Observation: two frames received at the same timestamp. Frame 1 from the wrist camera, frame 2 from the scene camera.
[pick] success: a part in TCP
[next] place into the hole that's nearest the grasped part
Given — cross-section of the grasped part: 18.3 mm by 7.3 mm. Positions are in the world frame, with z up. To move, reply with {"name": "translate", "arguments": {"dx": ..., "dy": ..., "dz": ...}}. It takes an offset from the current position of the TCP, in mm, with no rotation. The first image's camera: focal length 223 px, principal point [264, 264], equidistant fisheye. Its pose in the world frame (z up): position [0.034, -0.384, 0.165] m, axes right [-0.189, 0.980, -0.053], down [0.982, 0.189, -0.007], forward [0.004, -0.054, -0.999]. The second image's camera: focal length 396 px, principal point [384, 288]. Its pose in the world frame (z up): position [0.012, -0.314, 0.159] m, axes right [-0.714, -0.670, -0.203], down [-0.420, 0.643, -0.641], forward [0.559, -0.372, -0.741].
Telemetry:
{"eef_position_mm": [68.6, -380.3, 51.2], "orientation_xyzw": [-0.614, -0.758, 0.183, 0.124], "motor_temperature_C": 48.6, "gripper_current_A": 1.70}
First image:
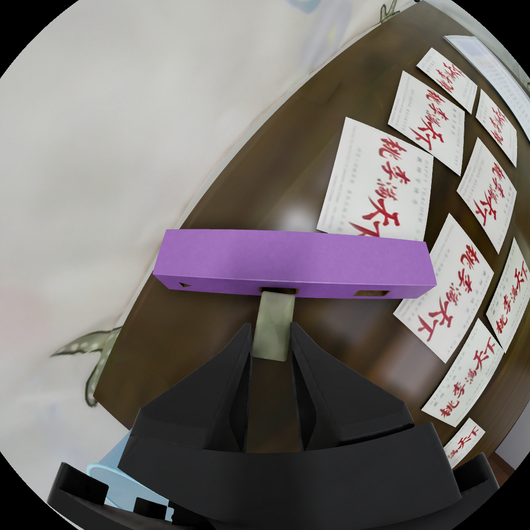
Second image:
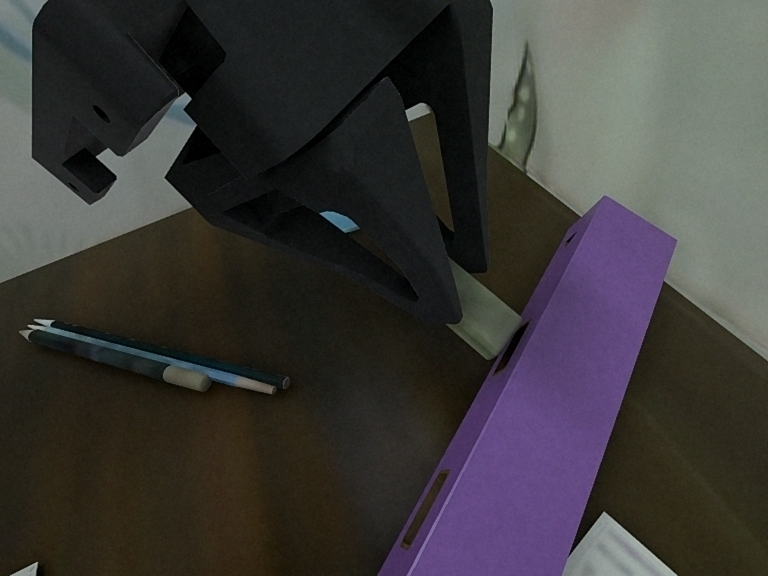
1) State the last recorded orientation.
[-0.614, -0.758, 0.183, 0.124]
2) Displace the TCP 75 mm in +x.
{"name": "translate", "arguments": {"dx": 75.0, "dy": 0.0, "dz": 0.0}}
